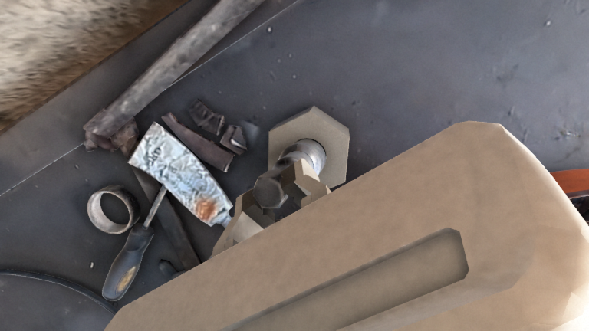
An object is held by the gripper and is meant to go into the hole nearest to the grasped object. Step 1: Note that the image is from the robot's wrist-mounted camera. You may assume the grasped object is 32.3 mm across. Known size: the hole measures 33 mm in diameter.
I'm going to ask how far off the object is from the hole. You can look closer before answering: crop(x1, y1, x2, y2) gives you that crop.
crop(220, 80, 360, 220)
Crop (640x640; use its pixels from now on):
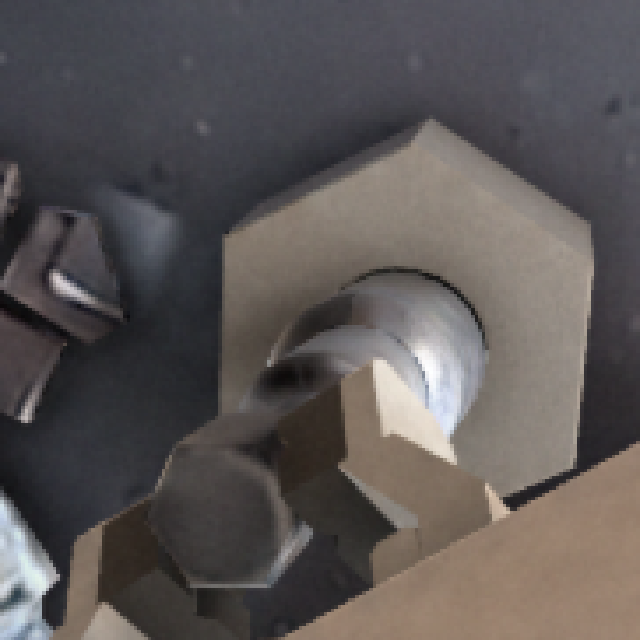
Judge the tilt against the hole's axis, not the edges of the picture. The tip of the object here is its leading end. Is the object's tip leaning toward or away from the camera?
It's leaning away from the camera.
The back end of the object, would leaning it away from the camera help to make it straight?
Yes
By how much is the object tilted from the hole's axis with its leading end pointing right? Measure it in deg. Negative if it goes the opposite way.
7
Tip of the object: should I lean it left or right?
Left.
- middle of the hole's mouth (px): (399, 352)
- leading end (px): (399, 357)
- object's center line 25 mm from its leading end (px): (371, 382)
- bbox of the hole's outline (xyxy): [312, 266, 487, 436]
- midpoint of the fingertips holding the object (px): (260, 474)
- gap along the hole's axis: 3.1 mm
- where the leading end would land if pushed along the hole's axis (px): (400, 353)
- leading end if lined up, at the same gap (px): (397, 357)
